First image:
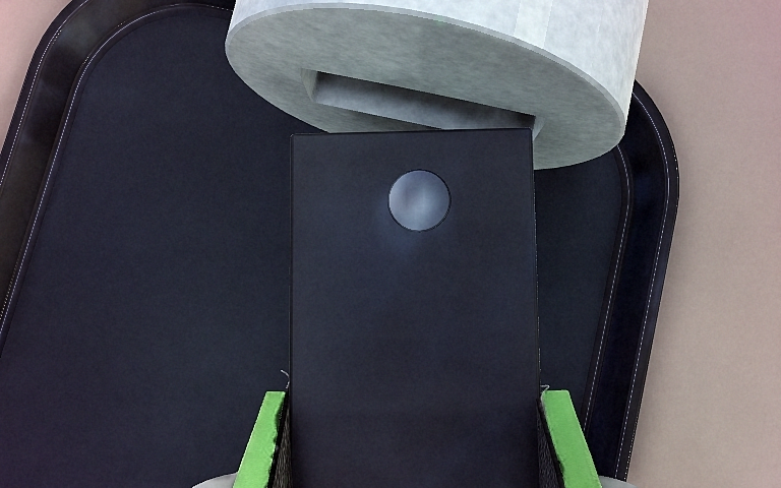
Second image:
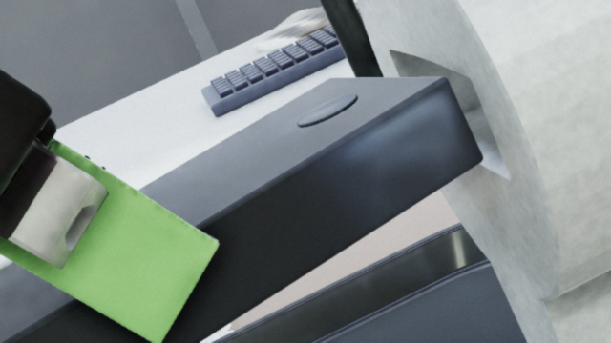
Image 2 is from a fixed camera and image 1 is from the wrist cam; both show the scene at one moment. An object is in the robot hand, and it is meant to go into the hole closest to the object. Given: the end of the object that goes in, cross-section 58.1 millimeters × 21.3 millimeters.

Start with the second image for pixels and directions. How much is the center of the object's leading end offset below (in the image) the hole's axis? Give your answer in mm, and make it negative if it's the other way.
-2.6

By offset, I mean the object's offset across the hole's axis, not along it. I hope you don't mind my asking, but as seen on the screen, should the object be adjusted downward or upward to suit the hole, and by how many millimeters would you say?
Downward, 2.6 mm

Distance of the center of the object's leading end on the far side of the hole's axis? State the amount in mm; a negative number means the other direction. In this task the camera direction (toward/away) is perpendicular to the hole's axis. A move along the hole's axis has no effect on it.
-0.2

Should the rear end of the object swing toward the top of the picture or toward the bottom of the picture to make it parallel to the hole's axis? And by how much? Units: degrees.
5 degrees up

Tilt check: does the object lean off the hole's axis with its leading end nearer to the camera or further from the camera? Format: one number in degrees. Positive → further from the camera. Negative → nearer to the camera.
12

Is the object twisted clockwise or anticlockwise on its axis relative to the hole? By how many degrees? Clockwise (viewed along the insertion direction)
1 degree anticlockwise

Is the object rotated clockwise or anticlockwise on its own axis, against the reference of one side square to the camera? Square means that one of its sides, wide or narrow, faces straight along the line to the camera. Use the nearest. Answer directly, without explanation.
clockwise
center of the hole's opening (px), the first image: (420, 108)
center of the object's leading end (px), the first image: (410, 140)
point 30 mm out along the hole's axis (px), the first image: (395, 220)
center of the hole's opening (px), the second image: (443, 107)
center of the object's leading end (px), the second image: (402, 114)
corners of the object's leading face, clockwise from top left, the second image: (331, 76), (448, 74), (487, 160), (365, 147)
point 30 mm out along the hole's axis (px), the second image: (329, 163)
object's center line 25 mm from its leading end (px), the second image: (316, 167)
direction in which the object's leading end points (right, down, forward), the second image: [0.81, -0.49, 0.32]
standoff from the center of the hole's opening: 9.5 mm
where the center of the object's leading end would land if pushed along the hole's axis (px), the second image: (438, 97)
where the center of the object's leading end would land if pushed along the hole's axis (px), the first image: (418, 105)

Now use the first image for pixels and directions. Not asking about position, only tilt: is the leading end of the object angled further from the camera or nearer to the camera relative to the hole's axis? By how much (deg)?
1 degree nearer
